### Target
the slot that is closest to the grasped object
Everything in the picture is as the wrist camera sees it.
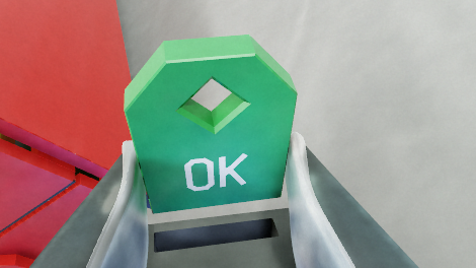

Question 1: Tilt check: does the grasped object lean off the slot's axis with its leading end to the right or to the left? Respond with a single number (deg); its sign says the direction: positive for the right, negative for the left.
1

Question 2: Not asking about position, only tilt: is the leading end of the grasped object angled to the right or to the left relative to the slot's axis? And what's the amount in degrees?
right, 1°

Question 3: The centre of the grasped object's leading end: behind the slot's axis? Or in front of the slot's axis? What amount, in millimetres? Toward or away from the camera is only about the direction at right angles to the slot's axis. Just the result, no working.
behind, 0.1 mm

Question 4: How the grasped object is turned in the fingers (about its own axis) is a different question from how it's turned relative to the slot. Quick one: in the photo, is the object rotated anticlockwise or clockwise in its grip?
It's rotated anticlockwise in its grip.

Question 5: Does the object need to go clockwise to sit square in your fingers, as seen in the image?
Yes

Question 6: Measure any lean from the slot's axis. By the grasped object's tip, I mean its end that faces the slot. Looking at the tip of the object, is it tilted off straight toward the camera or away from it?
Away

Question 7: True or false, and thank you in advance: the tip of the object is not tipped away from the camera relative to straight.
False
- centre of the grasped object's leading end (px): x=216, y=195
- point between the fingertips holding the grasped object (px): x=215, y=163
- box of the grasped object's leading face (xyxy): [151, 178, 281, 214]
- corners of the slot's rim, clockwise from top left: x=153, y=232, x=272, y=217, x=279, y=236, x=154, y=252
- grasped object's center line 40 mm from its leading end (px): x=208, y=46

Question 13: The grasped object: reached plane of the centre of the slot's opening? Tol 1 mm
no
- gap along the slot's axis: 12.2 mm
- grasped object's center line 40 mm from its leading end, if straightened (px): x=210, y=19
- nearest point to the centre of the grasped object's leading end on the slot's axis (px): x=214, y=196
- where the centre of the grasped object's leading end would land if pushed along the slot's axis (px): x=217, y=234
